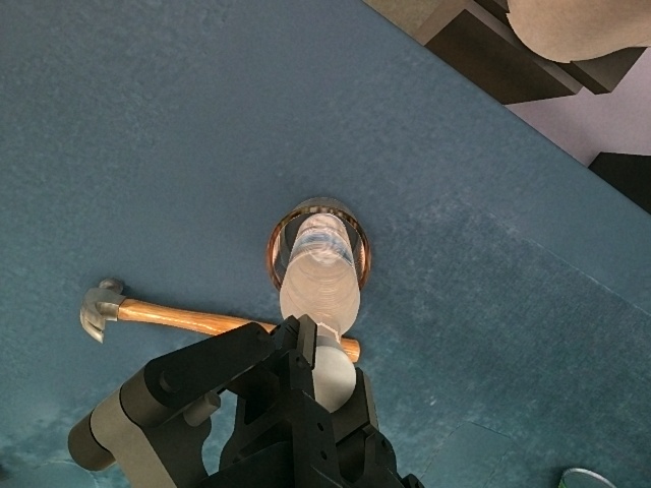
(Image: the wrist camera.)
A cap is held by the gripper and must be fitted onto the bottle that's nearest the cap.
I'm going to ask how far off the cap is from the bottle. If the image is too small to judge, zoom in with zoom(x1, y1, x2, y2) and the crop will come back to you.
zoom(220, 280, 390, 450)
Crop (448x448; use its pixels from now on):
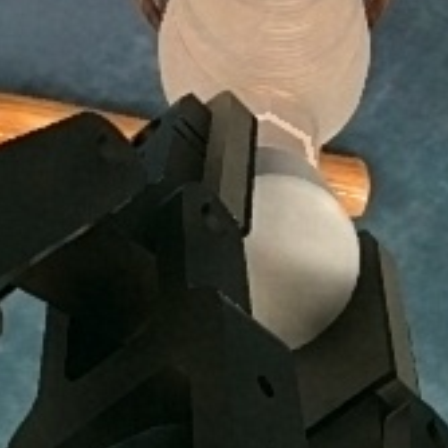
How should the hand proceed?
Swing the cap's back end 11 degrees left and 8 degrees farther from the camera, pivoting on its leading end. Move the cap 7 mm farther from the camera. Then slide it straight on.
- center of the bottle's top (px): (258, 168)
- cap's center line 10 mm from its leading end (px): (263, 258)
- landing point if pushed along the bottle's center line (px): (258, 138)
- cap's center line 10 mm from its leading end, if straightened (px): (250, 266)
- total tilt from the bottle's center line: 14 degrees
